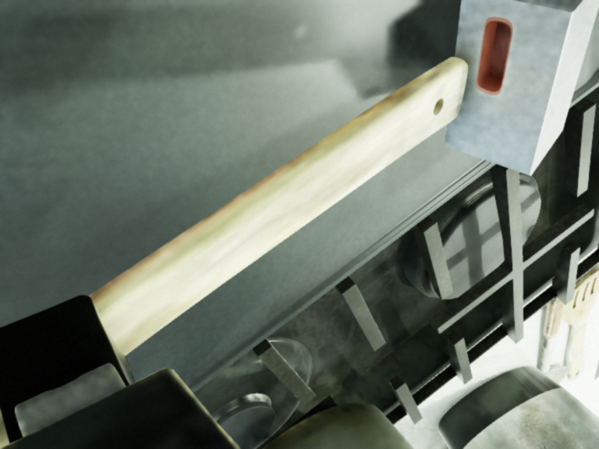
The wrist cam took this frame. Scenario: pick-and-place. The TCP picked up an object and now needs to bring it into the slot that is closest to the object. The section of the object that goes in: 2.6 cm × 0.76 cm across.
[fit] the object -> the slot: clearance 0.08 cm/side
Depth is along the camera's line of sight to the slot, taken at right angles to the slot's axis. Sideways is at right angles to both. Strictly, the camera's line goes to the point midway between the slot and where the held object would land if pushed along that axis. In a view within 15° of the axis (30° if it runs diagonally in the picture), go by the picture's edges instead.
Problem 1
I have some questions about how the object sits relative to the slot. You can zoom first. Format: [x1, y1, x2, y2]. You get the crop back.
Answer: [249, 0, 599, 350]
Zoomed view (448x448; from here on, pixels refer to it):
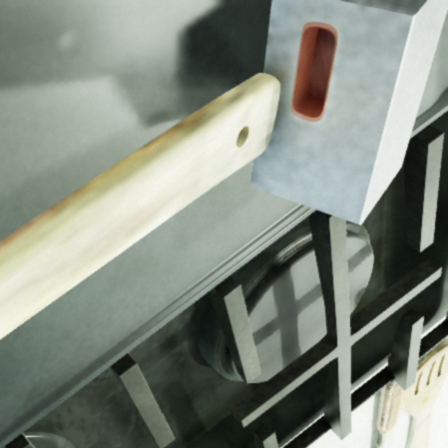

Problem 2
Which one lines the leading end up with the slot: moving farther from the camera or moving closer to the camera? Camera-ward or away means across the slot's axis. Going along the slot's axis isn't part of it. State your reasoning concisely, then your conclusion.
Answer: Leading end at (267, 109), slot at (313, 73)
Gap along the axis ≈ 2.0 mm
Pushed straight in, it lands at (270, 105)
Its miss has a component of 52.4 px farther from the camera
Scale that way ≈ 2.96 px/mm
Offset = 52.4 / 2.96 = 17.7 mm
So: closer

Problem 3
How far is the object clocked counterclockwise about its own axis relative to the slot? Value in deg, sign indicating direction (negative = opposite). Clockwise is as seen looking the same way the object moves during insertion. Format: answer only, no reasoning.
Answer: -1

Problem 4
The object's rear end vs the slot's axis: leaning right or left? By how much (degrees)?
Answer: left, 6°

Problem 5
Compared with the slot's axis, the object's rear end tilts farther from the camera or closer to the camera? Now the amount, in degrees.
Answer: closer, 5°

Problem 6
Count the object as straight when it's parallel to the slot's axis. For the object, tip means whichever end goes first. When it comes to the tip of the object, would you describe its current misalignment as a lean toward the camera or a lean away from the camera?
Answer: Away

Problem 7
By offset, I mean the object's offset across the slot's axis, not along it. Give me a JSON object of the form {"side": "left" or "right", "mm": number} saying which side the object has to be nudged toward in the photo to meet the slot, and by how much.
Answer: {"side": "right", "mm": 2.7}

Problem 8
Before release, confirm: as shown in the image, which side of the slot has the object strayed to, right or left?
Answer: Left
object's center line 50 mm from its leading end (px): (174, 177)
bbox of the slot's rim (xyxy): [293, 26, 335, 117]
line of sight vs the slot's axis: 35°
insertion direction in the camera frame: [0.60, -0.61, 0.52]
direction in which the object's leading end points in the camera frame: [0.64, -0.49, 0.58]
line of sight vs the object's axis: 34°
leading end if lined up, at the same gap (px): (310, 77)
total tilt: 8°
